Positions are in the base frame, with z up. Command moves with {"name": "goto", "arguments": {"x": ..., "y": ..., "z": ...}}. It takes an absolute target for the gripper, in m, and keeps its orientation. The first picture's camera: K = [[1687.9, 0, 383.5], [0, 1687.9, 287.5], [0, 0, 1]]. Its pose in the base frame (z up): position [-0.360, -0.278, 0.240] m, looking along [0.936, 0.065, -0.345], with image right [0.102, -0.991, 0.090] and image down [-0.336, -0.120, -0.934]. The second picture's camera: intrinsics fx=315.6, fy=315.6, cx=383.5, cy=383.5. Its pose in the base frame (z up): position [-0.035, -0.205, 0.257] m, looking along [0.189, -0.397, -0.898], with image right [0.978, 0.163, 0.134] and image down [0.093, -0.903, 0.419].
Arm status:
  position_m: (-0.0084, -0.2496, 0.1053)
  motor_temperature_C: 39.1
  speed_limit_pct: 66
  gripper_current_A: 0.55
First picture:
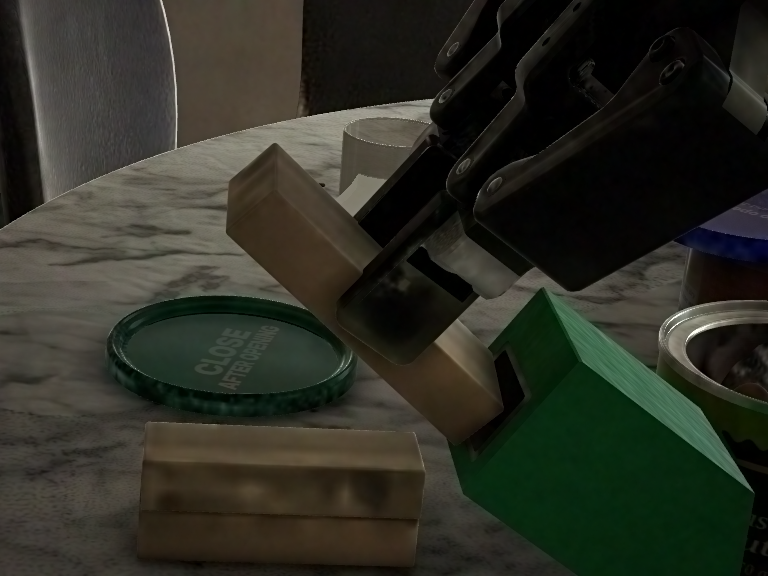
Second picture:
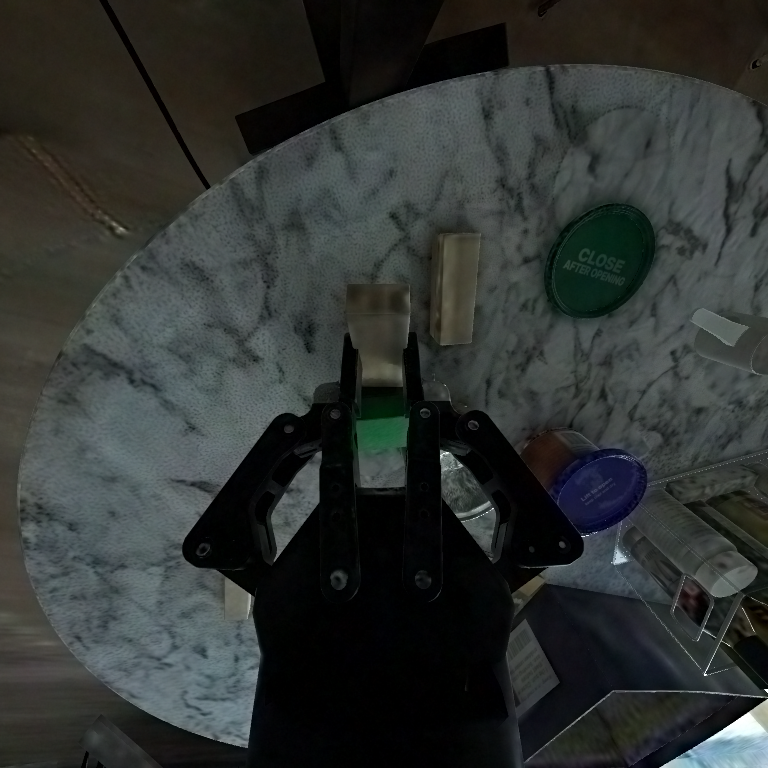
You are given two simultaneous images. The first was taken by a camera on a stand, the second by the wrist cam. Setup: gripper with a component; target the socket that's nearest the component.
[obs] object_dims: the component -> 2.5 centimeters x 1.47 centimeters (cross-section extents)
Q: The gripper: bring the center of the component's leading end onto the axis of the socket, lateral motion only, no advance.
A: {"name": "goto", "arguments": {"x": -0.0103, "y": -0.2516, "z": 0.1075}}
